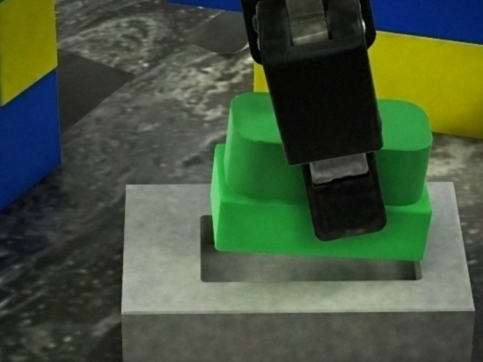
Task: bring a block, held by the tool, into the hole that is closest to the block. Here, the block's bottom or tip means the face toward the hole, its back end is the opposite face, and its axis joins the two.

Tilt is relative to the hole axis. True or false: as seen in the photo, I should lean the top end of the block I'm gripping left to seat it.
True
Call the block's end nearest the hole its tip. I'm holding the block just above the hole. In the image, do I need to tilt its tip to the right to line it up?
Yes
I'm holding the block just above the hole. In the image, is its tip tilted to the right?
No
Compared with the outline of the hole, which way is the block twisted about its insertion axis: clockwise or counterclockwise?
It's twisted counterclockwise.
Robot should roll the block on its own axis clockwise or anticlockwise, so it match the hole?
clockwise
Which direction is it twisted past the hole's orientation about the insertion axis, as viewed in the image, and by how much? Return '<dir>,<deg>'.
counterclockwise,2
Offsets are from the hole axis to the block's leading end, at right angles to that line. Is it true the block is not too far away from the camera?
No
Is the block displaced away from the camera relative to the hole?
Yes
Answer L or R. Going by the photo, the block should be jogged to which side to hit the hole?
L
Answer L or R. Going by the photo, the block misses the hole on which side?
R
